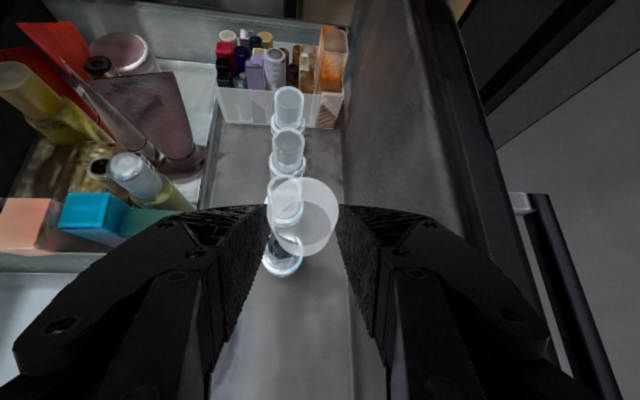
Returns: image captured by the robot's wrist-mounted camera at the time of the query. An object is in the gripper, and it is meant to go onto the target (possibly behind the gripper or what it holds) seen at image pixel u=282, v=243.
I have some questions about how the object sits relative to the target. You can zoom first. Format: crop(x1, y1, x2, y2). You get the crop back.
crop(220, 160, 360, 300)
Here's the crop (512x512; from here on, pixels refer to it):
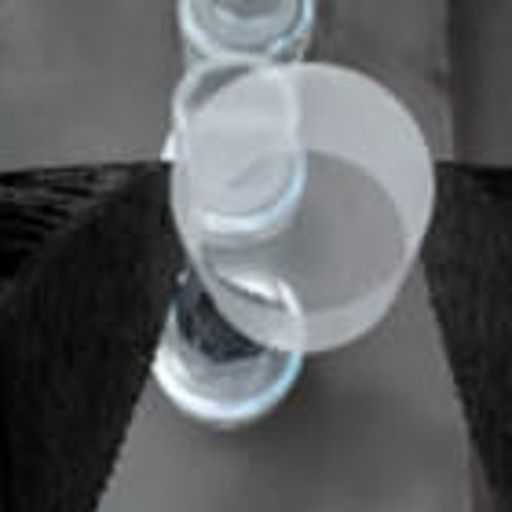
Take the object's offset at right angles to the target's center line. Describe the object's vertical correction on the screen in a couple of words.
Move it up
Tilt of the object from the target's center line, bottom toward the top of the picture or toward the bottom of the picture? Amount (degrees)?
2 degrees up
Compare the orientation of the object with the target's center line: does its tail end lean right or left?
Left
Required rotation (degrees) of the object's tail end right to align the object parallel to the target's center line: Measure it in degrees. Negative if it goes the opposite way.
5
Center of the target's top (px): [229, 306]
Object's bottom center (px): [304, 248]
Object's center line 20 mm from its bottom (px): [303, 212]
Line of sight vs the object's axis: 14 degrees
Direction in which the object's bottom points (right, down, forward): [-0.06, 0.34, 0.94]
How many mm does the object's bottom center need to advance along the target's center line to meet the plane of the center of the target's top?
Can't tell exactly from nearly end-on: roughly 71 to 93 mm. A side view would help.
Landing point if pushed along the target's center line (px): [277, 336]
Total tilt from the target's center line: 5 degrees
